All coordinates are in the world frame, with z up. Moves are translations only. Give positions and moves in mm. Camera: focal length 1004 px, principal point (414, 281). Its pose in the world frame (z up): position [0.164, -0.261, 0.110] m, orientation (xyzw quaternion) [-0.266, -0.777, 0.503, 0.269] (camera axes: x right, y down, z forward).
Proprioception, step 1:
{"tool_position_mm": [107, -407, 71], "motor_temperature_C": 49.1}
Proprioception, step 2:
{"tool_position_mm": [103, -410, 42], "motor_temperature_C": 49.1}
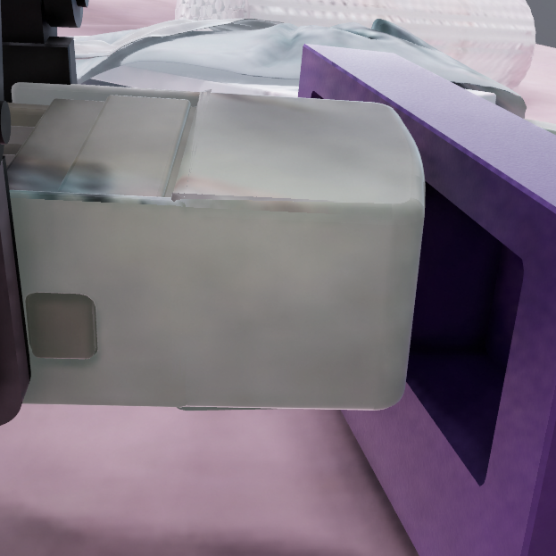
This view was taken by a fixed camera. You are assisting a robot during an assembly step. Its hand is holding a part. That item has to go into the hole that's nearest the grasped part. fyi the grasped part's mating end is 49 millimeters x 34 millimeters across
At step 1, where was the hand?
[107, -407, 71]
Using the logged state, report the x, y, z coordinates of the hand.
[103, -410, 42]
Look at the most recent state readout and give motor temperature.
49.1 C
